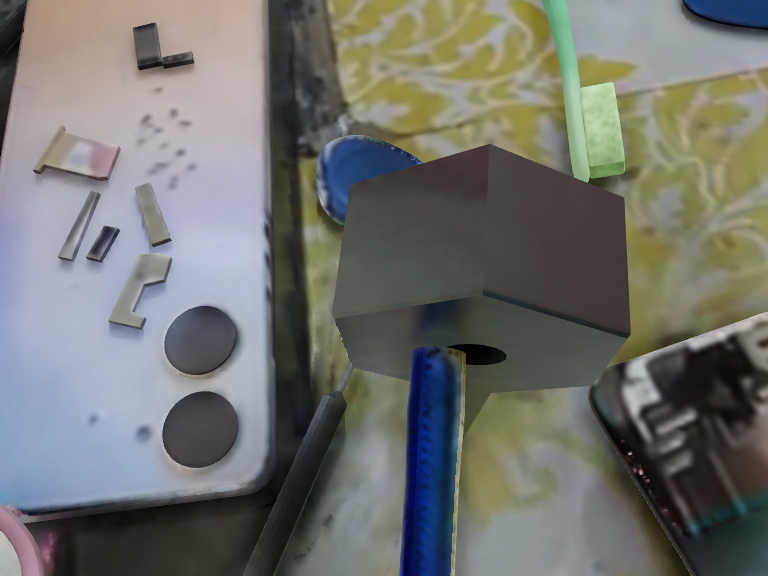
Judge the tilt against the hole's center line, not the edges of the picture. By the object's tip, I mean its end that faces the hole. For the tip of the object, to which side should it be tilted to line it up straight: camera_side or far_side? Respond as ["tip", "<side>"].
["tip", "far_side"]
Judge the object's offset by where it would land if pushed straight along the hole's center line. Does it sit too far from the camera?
No.
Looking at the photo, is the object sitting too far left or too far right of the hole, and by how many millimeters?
Too far left, 5 mm
